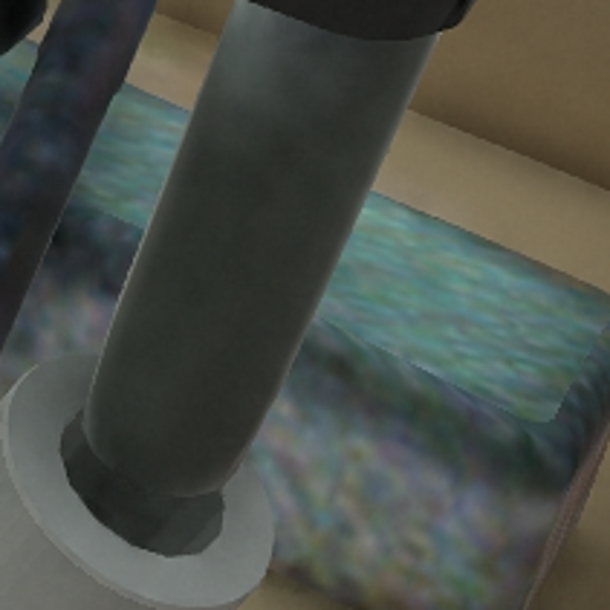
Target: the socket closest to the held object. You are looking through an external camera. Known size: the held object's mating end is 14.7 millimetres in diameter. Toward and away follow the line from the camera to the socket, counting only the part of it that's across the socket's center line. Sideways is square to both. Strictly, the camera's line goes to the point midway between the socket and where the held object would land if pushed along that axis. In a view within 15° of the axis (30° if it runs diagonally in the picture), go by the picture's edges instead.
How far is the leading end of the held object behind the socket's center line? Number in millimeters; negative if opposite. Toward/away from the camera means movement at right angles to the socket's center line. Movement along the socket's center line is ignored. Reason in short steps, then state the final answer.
Leading end at (155, 449), socket at (143, 477)
Gap along the axis ≈ 1.6 mm
Pushed straight in, it lands at (145, 461)
Its miss has a component of 14.1 px away from the viewer
Scale that way ≈ 7.64 px/mm
Offset = 14.1 / 7.64 = 1.8 mm
=> +1.8
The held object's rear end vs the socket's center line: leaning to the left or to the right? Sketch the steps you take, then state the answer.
Leading end at (155, 449)
30 mm back along its center line: (270, 174)
If it were straight, that would be at (361, 218)
The difference has a component of 96.8 px to the left
At about 13.21 px/mm, that's 96.8 / 13.21 = 7.3 mm
Its rear end leans asin(7.3 / 30) = 14° that way, so its leading end points to the right
=> left
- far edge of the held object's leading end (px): (191, 408)
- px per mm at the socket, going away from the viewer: 7.7
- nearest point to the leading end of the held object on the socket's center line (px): (153, 466)
